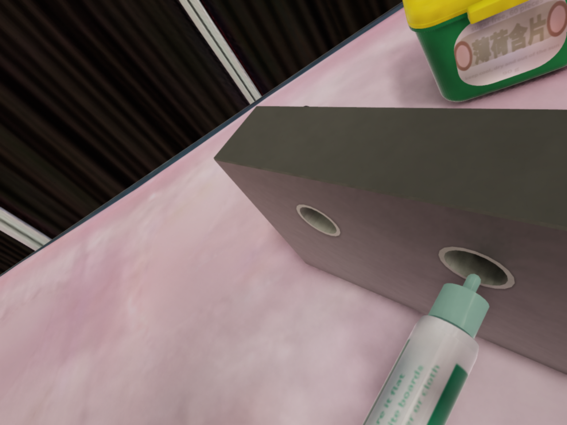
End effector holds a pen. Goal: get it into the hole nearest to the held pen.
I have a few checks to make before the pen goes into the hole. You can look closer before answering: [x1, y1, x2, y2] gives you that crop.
[327, 185, 567, 425]
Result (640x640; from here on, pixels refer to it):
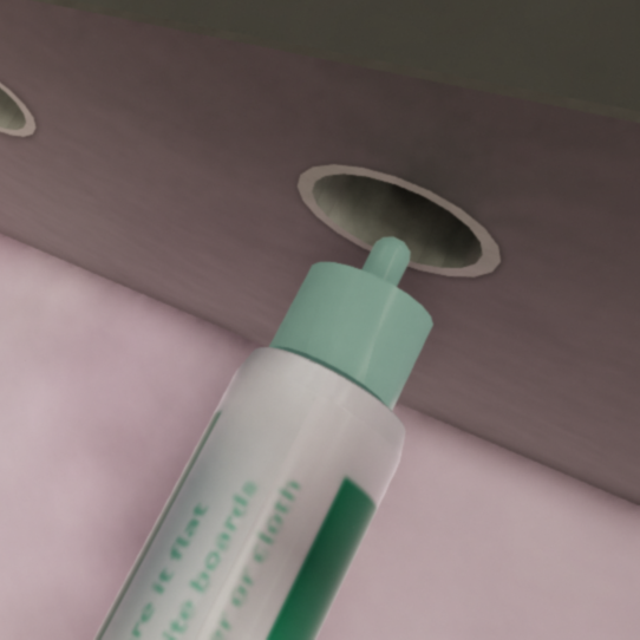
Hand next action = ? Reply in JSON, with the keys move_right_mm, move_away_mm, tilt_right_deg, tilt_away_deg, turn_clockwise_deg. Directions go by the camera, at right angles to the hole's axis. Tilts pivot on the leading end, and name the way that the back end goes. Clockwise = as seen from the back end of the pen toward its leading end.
{"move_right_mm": -1.2, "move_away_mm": -2.8, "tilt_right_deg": 1, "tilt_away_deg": 0, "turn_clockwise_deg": 0}
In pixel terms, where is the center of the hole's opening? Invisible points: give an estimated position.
x=393, y=221
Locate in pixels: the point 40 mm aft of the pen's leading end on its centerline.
x=226, y=581
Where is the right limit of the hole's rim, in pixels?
x=480, y=259
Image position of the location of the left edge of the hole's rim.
x=312, y=187
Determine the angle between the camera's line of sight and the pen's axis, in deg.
66.4 degrees
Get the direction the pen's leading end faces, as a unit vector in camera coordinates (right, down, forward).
[0.57, -0.77, 0.29]
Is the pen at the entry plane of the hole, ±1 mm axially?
Yes
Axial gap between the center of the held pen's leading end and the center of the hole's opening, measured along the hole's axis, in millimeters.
0.4 mm
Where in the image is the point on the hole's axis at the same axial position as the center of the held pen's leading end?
x=391, y=225
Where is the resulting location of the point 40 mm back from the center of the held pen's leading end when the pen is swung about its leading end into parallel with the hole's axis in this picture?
x=234, y=586
